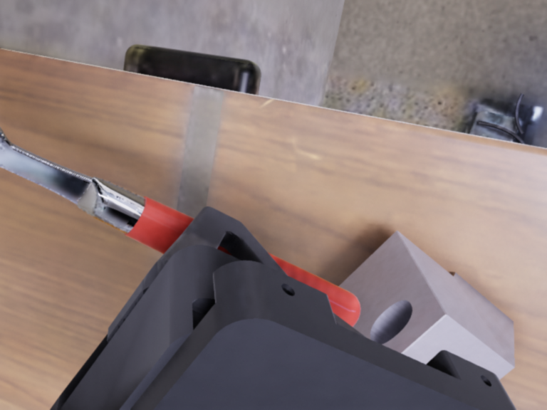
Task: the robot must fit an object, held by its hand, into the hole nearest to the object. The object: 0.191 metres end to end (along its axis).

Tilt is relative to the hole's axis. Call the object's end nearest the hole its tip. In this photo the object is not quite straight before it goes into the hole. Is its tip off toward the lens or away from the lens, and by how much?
Away from the lens, 4°
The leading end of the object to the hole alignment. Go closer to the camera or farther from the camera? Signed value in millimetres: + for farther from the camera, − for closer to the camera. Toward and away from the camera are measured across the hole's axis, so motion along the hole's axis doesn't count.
-2.8
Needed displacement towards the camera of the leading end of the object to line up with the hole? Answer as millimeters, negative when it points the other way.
2.8
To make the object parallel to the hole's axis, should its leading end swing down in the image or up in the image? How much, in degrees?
8° down
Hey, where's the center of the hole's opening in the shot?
[390, 322]
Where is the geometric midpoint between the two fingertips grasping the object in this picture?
[207, 236]
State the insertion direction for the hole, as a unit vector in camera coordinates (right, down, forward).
[0.74, 0.56, 0.36]
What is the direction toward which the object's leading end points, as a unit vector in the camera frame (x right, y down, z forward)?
[0.79, 0.44, 0.42]
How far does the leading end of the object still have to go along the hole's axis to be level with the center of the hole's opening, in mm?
12.2 mm
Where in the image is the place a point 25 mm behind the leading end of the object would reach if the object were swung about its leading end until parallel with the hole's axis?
[300, 283]
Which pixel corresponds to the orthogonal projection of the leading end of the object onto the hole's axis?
[367, 305]
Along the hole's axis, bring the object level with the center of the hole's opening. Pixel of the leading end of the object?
[375, 336]
